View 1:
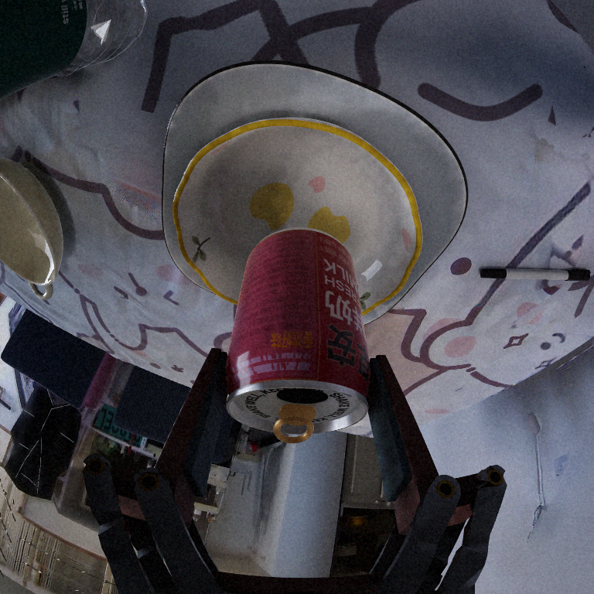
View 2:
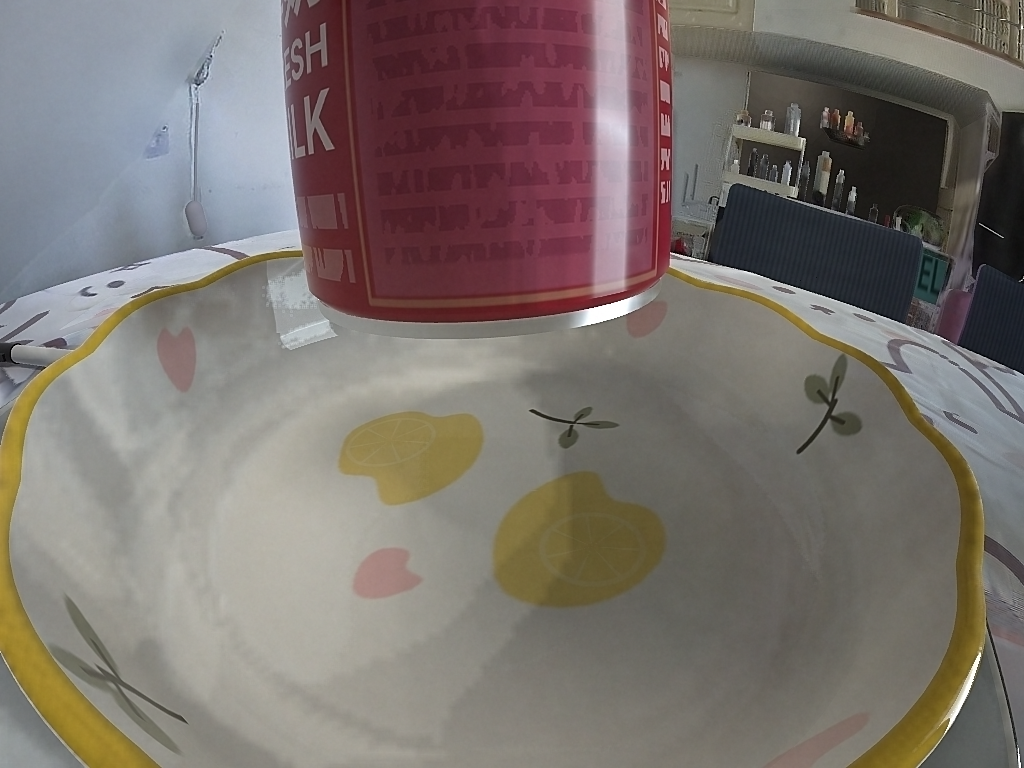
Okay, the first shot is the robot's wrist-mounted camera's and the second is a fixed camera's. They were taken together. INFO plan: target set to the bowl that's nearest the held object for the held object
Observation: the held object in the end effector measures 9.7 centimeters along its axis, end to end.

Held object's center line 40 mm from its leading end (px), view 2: x=476, y=58
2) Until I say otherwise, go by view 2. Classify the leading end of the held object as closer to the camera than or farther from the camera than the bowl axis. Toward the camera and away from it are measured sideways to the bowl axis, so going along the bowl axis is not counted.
Farther
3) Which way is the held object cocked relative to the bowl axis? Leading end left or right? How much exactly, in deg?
Right, 7°
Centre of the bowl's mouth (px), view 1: x=291, y=246
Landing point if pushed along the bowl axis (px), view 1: x=301, y=265
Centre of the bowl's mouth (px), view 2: x=501, y=329
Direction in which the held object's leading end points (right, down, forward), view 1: [0.02, -0.73, 0.68]
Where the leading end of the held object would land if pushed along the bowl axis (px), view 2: x=487, y=301
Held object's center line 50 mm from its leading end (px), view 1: x=298, y=339
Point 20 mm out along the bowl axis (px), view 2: x=512, y=203
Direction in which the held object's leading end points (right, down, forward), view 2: [0.04, 0.89, 0.45]
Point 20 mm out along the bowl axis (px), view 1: x=285, y=270
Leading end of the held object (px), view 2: x=489, y=277
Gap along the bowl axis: 5 mm
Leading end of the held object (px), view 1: x=300, y=270
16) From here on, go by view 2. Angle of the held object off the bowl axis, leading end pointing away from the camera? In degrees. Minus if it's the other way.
0
